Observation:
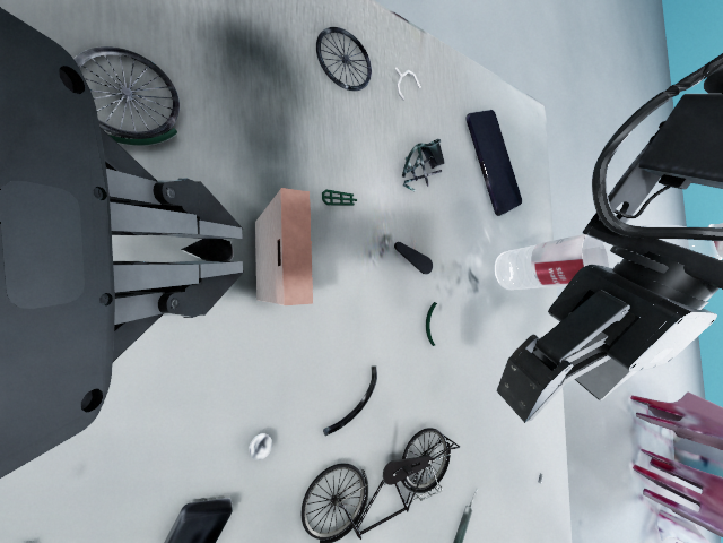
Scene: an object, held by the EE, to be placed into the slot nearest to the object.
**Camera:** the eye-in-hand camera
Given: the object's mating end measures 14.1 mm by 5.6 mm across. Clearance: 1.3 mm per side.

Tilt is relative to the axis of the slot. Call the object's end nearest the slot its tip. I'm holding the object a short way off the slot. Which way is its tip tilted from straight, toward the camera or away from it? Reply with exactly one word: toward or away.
toward

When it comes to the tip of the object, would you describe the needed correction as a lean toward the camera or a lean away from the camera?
Away
